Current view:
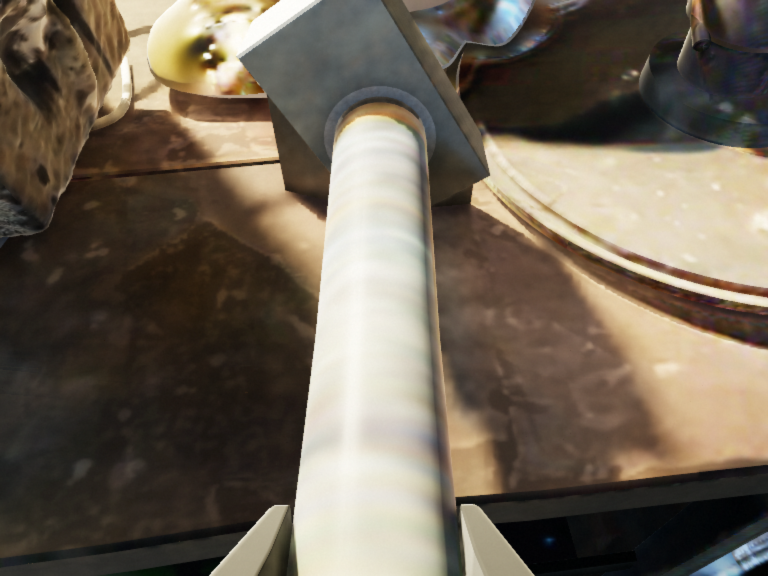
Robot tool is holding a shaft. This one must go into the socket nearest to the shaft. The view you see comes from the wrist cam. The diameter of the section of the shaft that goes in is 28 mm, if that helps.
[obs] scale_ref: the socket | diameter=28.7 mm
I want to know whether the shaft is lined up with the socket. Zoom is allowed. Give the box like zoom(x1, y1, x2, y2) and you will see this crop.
zoom(160, 50, 540, 430)
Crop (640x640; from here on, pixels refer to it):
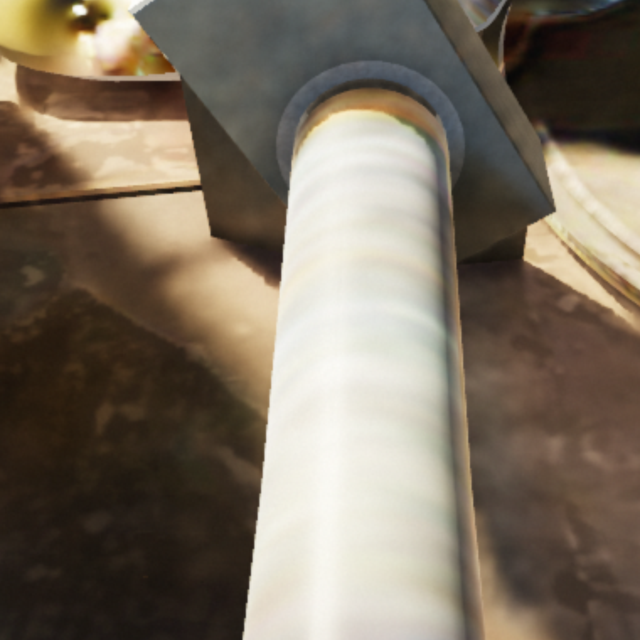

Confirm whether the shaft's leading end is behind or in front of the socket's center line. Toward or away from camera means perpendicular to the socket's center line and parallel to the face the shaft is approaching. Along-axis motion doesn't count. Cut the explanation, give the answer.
In front

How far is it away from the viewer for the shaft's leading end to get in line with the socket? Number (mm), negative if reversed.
2.2

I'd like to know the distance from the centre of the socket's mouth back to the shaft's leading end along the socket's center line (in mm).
5.9

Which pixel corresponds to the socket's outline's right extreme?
(447,153)

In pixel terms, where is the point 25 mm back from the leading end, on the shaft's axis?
(369,239)

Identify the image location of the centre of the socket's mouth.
(370,151)

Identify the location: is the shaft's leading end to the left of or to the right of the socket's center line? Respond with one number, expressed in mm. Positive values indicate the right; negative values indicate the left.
0.1

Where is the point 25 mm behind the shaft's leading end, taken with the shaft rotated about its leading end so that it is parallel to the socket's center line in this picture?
(369,231)

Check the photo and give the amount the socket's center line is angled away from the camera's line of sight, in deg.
28

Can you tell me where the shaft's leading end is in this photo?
(370,156)

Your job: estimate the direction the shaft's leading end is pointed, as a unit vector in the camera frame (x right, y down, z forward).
[0.00, -0.71, 0.70]

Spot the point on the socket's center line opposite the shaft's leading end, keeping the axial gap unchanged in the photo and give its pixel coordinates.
(370,167)

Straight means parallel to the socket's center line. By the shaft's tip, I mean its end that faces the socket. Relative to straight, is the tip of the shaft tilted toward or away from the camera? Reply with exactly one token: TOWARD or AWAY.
TOWARD

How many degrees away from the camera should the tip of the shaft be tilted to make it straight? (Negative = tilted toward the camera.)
4°

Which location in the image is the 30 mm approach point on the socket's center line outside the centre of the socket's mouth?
(368,240)

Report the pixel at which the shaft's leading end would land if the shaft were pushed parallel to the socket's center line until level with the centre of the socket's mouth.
(371,140)
